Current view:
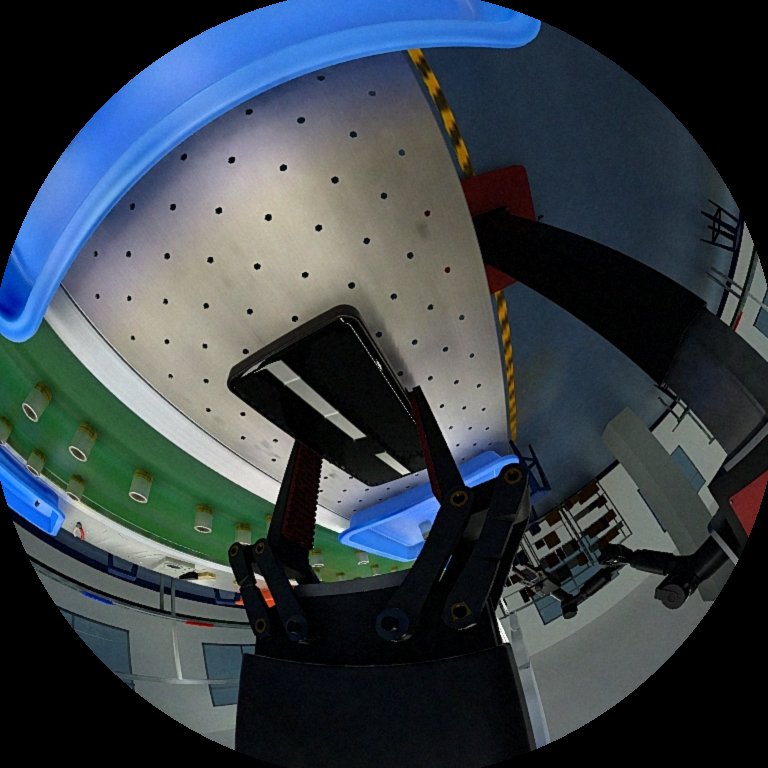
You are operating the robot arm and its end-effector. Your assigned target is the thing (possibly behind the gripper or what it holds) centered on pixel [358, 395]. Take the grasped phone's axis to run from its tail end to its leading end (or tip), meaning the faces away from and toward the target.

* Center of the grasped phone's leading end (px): (362, 423)
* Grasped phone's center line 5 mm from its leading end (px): (364, 430)
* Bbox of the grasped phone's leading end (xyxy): [225, 296, 442, 478]
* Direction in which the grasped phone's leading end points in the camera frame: [-0.19, -0.72, 0.66]
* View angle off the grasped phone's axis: 55.8°
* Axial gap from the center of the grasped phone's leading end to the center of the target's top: 0.0405 m
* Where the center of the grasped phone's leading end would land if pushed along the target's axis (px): (351, 384)

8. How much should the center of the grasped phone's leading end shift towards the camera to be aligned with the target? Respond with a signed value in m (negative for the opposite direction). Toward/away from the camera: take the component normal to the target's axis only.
-0.0133

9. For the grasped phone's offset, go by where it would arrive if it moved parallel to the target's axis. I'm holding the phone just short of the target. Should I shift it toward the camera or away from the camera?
I should shift it away from the camera.

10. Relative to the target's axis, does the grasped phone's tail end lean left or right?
Left

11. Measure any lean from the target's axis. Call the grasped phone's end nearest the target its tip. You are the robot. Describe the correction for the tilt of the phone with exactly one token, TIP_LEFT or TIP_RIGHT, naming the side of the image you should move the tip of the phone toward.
TIP_LEFT

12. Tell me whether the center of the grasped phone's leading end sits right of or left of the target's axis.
Left

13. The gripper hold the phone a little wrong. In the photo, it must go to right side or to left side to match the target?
Right side

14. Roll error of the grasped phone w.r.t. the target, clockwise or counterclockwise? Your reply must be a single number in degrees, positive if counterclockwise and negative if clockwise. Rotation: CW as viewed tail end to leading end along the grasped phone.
1.0

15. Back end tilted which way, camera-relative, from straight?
Away from the camera.

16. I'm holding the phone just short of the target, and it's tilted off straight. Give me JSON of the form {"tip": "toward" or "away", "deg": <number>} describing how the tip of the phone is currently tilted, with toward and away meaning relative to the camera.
{"tip": "toward", "deg": 6.6}
